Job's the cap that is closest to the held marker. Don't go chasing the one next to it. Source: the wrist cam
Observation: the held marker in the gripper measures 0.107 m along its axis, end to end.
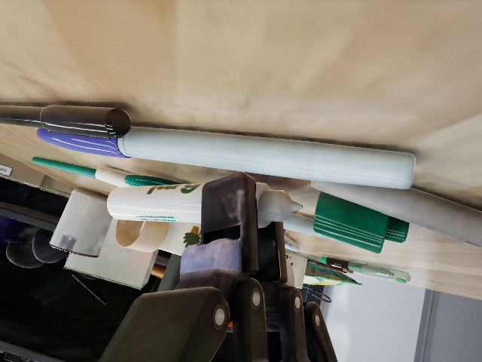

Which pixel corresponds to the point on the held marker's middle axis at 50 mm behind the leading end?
[198, 204]
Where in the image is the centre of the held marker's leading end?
[302, 206]
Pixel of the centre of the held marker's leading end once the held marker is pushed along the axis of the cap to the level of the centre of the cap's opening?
[318, 210]
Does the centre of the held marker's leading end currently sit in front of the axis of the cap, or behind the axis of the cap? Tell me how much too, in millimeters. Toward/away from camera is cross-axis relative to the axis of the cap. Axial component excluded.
Hard to tell from this view: somewhere between 8 mm in front and 3 mm behind. I'd look again from closer, or from another side.
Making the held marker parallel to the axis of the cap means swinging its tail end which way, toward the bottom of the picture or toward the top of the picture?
Up
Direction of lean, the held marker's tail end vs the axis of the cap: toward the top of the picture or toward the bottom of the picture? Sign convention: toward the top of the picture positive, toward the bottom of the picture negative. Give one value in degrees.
-10
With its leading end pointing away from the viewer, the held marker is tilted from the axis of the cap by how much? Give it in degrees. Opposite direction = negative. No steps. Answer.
-14
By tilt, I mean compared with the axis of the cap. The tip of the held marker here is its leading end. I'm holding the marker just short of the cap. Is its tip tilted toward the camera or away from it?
Toward the camera.
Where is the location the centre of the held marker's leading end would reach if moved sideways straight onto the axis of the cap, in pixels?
[302, 206]
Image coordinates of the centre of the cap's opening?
[318, 209]
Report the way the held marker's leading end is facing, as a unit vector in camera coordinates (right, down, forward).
[0.82, -0.03, -0.57]
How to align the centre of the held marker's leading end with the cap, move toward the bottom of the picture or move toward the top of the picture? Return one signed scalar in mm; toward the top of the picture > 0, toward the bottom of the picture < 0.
0
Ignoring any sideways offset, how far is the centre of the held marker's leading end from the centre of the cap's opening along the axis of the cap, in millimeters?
6 mm
